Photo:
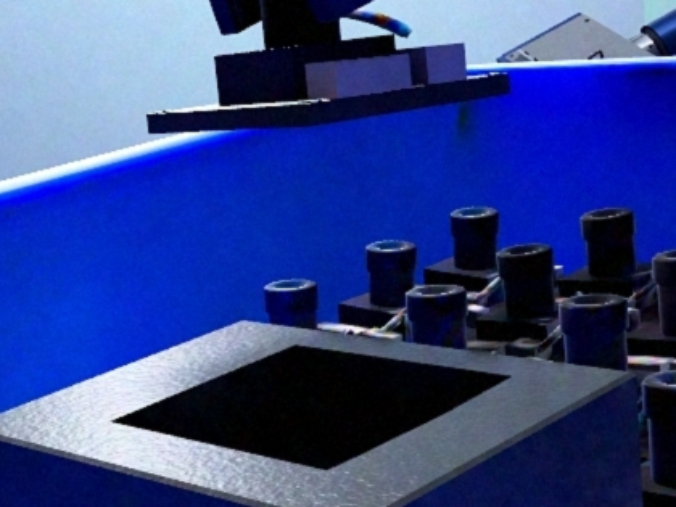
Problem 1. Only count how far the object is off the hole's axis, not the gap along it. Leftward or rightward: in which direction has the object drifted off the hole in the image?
Rightward
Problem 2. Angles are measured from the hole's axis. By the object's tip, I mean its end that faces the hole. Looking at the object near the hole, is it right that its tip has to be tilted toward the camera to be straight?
No
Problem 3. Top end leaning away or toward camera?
away
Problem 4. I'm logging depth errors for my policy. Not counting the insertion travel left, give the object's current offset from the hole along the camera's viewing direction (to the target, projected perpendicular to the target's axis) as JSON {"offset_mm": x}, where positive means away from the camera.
{"offset_mm": 21.2}
